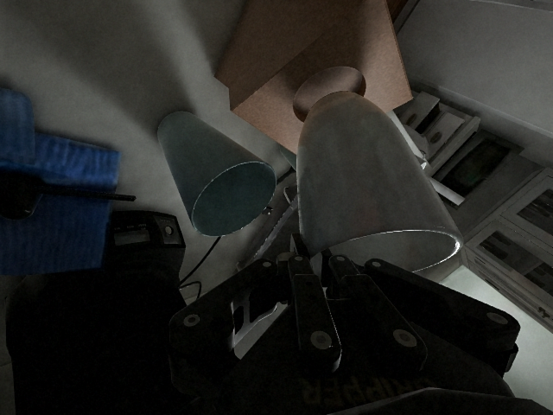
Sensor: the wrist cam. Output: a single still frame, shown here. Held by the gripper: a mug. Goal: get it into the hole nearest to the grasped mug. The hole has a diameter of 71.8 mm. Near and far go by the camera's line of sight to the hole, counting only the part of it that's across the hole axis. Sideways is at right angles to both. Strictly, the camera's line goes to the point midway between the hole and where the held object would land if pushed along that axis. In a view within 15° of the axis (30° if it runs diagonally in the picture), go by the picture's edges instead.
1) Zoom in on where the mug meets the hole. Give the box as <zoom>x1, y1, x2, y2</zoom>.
<zoom>180, 0, 470, 290</zoom>
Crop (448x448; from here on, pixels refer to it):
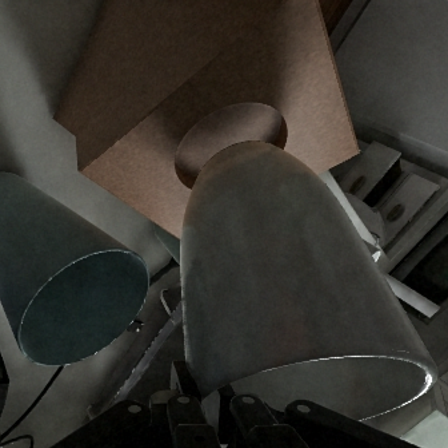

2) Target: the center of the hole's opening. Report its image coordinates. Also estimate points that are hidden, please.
[229, 154]

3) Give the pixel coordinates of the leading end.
[240, 186]

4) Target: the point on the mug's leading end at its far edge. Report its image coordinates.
[249, 219]

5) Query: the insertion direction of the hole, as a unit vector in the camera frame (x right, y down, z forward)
[-0.13, -0.93, 0.34]

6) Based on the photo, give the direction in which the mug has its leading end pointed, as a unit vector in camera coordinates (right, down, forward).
[-0.04, -0.84, 0.53]

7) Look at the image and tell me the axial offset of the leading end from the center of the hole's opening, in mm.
17.5 mm

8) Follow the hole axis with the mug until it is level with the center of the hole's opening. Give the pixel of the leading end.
[235, 165]

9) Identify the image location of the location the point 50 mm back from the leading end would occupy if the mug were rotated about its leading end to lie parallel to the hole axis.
[258, 252]

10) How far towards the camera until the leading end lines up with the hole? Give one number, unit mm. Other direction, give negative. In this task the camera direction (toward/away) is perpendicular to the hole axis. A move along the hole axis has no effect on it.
10.9

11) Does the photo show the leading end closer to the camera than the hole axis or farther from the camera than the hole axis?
farther

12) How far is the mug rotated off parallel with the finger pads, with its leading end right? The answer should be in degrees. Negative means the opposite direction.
-1.5

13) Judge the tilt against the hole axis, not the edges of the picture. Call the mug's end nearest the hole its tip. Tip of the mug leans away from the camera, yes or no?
Yes

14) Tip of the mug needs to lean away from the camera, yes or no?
No

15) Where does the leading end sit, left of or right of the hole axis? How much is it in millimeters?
right, 1.7 mm
